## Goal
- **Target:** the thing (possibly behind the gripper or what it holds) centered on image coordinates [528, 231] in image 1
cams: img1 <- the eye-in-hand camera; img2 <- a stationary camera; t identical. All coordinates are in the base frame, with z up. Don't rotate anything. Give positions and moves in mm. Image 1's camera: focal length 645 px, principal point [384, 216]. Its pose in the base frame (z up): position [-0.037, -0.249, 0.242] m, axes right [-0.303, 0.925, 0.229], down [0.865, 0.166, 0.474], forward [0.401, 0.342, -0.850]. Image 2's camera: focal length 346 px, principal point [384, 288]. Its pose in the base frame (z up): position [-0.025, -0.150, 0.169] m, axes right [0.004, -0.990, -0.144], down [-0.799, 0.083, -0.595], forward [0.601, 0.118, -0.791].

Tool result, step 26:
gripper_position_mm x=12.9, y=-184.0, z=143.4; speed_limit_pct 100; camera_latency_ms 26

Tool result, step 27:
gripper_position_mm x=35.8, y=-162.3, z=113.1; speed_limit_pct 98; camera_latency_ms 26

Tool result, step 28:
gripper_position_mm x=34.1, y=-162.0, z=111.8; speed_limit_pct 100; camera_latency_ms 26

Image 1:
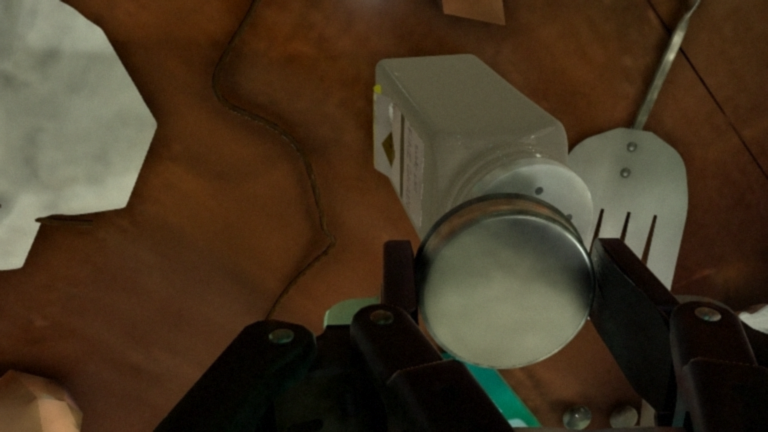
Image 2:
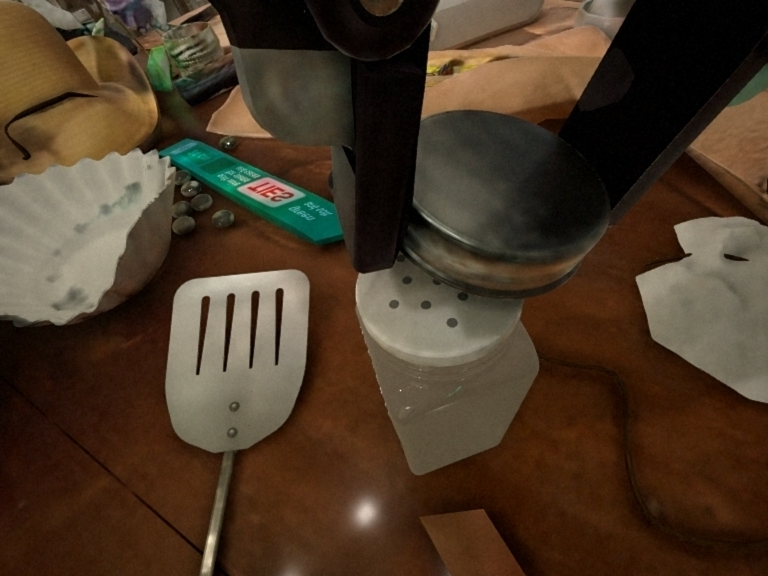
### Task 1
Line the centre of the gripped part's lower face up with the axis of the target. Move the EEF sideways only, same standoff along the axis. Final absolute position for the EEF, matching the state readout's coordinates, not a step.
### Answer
x=25.8, y=-151.4, z=111.8
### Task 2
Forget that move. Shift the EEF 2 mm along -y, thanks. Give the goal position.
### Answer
x=34.1, y=-164.0, z=111.8
